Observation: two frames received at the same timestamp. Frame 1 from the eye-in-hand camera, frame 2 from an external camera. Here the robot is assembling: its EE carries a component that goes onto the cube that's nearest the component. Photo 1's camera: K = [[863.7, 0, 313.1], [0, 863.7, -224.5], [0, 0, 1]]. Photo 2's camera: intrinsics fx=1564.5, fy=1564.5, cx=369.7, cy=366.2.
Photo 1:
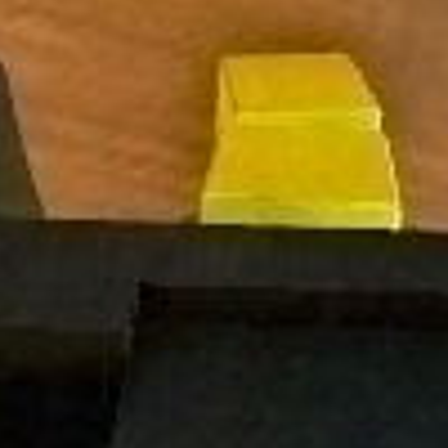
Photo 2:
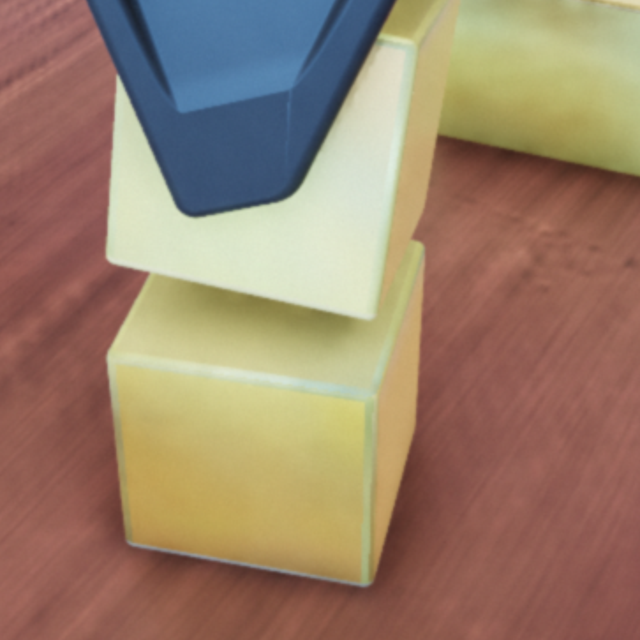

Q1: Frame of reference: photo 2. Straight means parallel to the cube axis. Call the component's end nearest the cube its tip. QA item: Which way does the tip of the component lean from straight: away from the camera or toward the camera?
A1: The tip leans 10° toward the camera.

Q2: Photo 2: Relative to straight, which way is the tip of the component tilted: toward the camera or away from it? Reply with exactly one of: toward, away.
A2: toward

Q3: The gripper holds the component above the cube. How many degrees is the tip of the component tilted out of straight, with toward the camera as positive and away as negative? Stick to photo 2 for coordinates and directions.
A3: +10°

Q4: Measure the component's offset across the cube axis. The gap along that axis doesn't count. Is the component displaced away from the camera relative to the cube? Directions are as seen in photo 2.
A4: Yes

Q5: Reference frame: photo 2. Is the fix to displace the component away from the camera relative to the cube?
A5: No

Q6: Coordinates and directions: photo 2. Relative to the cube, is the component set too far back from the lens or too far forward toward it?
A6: Too far back from the lens, 2.6 mm.

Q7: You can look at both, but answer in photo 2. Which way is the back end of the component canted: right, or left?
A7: It's canted right.

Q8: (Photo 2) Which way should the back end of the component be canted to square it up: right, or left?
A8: It should be canted left.

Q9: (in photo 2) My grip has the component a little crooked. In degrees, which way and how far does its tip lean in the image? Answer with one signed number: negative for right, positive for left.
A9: 7°
